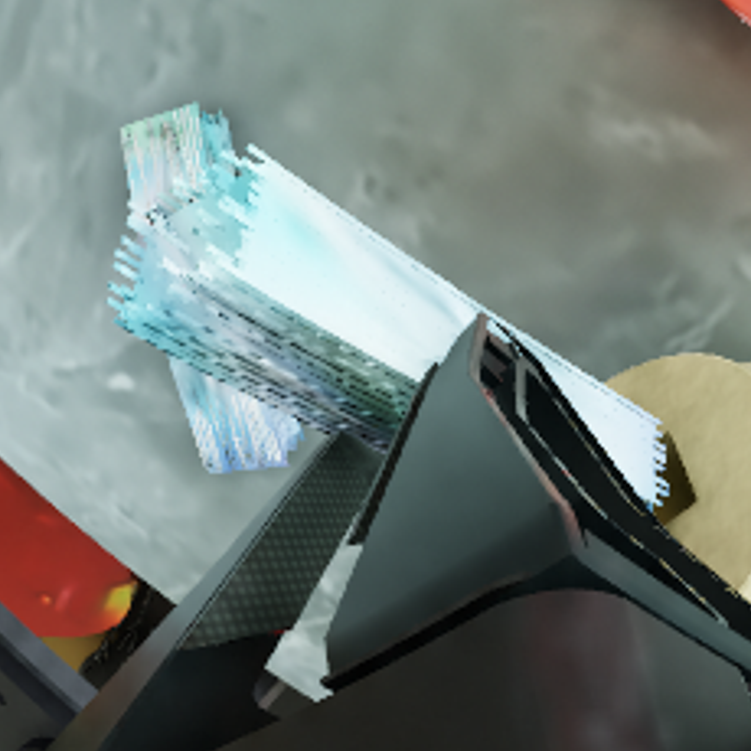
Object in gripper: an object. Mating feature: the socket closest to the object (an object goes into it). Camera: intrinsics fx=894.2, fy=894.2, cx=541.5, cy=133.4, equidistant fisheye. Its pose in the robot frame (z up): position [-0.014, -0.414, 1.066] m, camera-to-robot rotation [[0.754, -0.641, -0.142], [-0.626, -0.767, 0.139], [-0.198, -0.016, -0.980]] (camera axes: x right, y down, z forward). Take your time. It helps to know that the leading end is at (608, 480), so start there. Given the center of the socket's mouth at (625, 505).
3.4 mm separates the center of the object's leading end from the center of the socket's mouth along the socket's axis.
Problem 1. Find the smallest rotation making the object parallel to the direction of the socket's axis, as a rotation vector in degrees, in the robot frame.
[-15, 0, 0]
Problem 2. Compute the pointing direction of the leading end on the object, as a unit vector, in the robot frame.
[0.00, -0.69, -0.73]
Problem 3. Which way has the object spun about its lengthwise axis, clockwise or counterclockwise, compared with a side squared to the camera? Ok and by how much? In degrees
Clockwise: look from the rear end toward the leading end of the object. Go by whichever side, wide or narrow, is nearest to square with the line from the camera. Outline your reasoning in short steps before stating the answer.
Across its leading end, its midline runs from (606, 438) to (609, 523)
Square to the camera, that would run from (629, 440) to (587, 520)
So it's rolled about 34° counterclockwise
So: 34 deg counterclockwise
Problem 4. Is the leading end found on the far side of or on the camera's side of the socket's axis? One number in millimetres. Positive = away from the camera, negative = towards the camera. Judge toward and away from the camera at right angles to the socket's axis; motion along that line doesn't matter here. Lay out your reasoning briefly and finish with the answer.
Leading end at (608, 480), socket at (625, 505)
Gap along the axis ≈ 3.4 mm
Pushed straight in, it lands at (618, 488)
Its miss has a component of 15.6 px away from the camera
Scale that way ≈ 3.59 px/mm
Offset = 15.6 / 3.59 = 4.3 mm
So: 4.3
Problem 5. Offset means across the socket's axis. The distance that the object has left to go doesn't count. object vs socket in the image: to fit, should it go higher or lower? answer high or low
low
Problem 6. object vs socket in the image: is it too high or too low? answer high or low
high
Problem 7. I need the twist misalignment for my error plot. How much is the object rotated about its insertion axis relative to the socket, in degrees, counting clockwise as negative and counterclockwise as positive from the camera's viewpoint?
-23°
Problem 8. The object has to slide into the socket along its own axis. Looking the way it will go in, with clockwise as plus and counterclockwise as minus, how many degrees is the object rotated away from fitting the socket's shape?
+23°
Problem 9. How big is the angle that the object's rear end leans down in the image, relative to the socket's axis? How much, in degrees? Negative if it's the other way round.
6
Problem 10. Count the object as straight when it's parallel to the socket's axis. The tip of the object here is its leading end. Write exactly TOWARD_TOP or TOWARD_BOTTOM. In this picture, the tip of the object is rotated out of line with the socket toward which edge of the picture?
TOWARD_TOP
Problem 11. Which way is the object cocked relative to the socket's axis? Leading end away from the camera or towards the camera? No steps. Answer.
Away
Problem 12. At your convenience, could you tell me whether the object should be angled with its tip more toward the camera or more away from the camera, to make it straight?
Toward
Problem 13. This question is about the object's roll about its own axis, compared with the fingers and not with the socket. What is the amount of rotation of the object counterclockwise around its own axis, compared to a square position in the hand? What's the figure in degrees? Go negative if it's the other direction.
-22
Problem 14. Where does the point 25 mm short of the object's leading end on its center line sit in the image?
(530, 441)
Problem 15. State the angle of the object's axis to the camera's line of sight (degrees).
35
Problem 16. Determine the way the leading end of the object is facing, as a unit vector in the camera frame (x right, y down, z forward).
[0.57, 0.54, 0.62]
